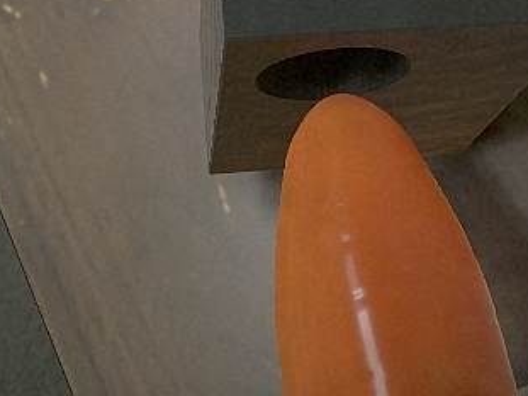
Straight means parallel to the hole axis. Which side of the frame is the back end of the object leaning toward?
Right
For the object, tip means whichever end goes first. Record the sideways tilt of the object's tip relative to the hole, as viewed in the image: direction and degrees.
Left, 5°
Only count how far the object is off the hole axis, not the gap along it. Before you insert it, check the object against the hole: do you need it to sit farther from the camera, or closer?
Farther
